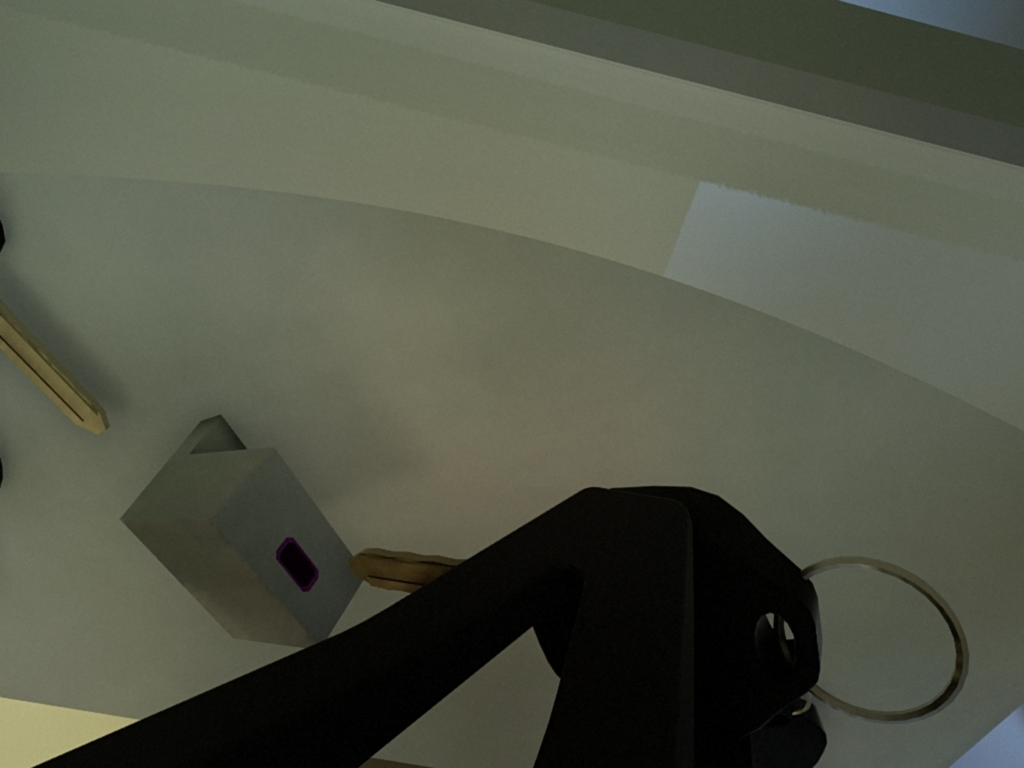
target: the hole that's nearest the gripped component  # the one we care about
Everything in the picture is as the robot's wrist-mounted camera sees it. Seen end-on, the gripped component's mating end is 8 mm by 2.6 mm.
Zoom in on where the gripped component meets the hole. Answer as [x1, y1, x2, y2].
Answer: [200, 460, 470, 730]
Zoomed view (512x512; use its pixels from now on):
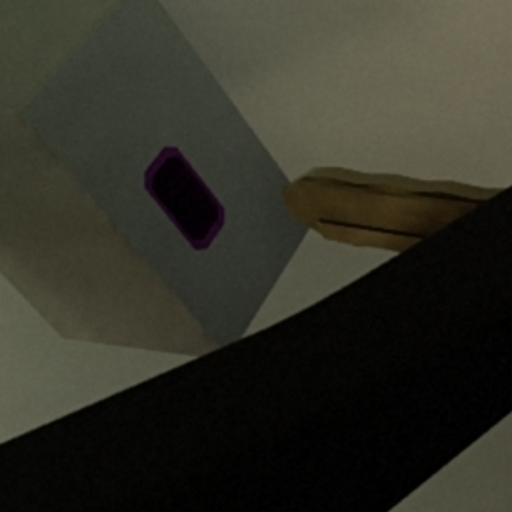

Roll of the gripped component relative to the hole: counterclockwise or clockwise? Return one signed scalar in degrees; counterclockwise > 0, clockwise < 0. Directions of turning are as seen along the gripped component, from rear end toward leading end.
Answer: -12

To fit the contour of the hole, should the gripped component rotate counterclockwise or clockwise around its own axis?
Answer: counterclockwise

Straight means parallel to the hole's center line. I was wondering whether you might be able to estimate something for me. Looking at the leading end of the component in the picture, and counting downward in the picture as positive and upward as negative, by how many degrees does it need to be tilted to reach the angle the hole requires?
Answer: +4°

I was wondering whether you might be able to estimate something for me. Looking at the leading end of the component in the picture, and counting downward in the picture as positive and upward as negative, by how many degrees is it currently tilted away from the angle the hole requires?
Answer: -4°

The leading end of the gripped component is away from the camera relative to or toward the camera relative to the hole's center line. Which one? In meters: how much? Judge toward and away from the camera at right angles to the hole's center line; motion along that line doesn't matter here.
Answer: 0.000 m

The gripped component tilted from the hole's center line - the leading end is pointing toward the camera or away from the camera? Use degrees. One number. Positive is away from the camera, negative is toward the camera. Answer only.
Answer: 1

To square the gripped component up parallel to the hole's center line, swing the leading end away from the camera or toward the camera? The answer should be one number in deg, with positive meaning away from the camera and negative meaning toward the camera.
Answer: -1
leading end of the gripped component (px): (290, 198)
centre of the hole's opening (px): (185, 198)
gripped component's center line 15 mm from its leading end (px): (409, 216)
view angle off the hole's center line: 42 degrees

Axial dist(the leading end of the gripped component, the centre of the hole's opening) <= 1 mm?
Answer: no
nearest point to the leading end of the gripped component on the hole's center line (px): (289, 203)
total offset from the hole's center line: 0.000 m
